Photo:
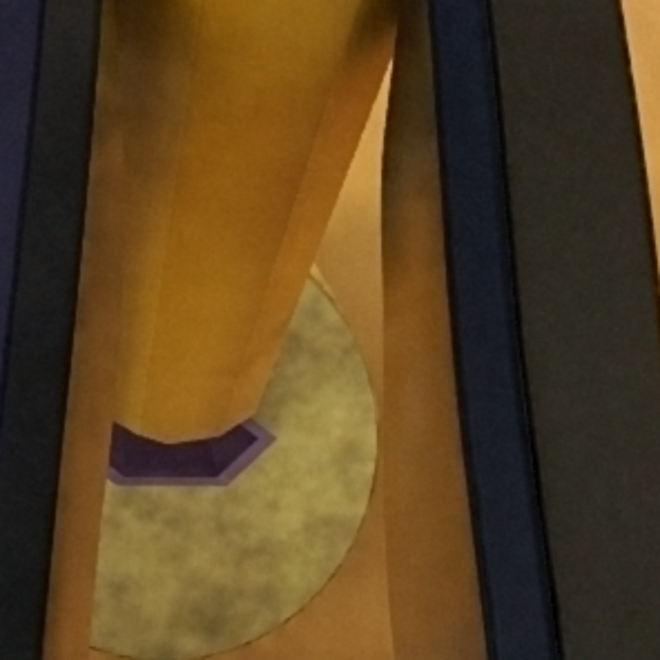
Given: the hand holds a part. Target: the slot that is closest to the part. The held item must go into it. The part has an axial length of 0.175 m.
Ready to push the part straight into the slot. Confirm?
No. Tilt the part's back end 18° down in the image, pivoting on its leading end. Then push it straight in.

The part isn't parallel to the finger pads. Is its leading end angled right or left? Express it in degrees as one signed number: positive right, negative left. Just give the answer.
-1

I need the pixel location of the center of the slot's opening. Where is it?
[165, 437]

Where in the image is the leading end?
[168, 441]

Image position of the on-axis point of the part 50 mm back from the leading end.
[192, 328]

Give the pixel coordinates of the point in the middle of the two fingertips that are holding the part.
[260, 57]

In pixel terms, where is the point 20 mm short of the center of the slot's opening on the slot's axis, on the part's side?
[170, 489]

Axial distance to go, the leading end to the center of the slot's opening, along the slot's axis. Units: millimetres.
Hard to tell when looking along the axis: roughly 0 to 9 mm. A look from the side would help.

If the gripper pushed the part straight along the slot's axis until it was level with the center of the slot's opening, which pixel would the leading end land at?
[168, 440]

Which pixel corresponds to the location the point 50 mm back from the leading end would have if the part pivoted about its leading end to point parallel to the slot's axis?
[183, 595]

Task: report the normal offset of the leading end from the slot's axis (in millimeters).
0.3 mm
